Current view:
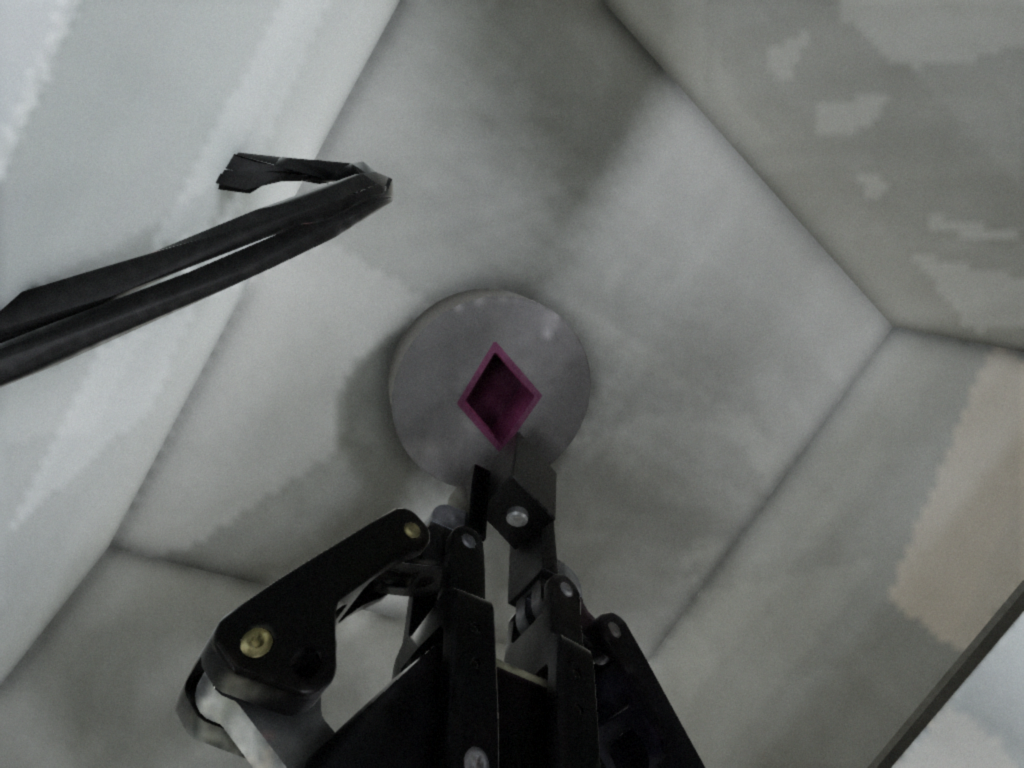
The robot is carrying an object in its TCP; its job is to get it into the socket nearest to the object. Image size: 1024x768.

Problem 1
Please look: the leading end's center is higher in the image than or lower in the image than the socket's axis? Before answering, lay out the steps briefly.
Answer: Leading end at (519, 468), socket at (498, 399)
Gap along the axis ≈ 15.4 mm
Pushed straight in, it lands at (508, 452)
Its miss has a component of 53.4 px down in the image
Scale that way ≈ 2.1 px/mm
Offset = 53.4 / 2.1 = 25.4 mm
So: lower

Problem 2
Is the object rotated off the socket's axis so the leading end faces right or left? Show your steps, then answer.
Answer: Leading end at (519, 468)
20 mm back along its center line: (514, 505)
If it were straight, that would be at (536, 494)
The difference has a component of 20.0 px left
At about 2.55 px/mm, that's 20.0 / 2.55 = 7.8 mm
Its back end leans asin(7.8 / 20) = 23° that way, so its leading end points right
So: right

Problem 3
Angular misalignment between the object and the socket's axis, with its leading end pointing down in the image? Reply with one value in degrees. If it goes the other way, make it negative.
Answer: -13

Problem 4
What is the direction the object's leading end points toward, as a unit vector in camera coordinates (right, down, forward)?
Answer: [0.10, -0.53, 0.84]

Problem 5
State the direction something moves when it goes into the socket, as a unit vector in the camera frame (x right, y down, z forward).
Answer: [-0.30, -0.32, 0.90]

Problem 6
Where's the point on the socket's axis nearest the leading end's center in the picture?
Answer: (509, 413)
